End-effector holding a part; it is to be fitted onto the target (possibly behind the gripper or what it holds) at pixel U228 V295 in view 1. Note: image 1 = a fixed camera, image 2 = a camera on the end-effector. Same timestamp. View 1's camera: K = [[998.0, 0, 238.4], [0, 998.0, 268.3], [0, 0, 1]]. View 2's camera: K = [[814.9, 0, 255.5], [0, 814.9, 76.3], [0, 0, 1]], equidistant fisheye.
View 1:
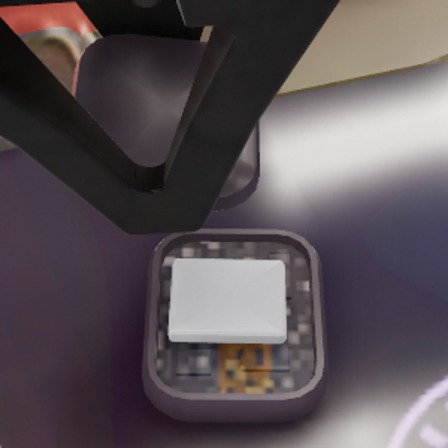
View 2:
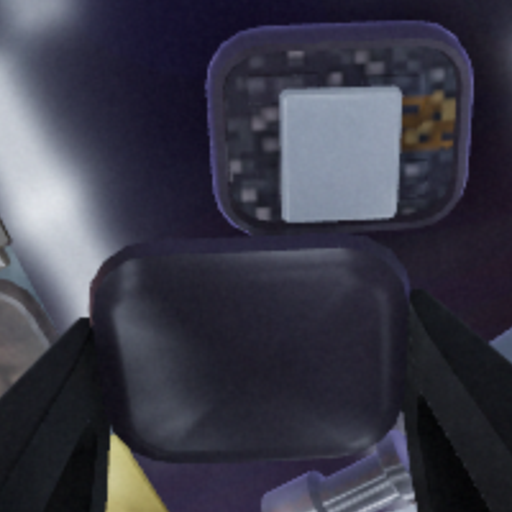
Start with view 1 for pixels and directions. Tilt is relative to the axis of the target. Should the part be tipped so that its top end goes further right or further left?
left

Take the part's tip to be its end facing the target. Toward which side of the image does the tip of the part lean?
Left

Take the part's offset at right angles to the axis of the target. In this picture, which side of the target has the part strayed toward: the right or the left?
It has strayed toward the left.

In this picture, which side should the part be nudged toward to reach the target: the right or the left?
It should be nudged toward the right.

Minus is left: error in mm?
-11.9 mm

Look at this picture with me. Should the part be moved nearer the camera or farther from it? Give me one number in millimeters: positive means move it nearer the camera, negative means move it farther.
+16.4 mm
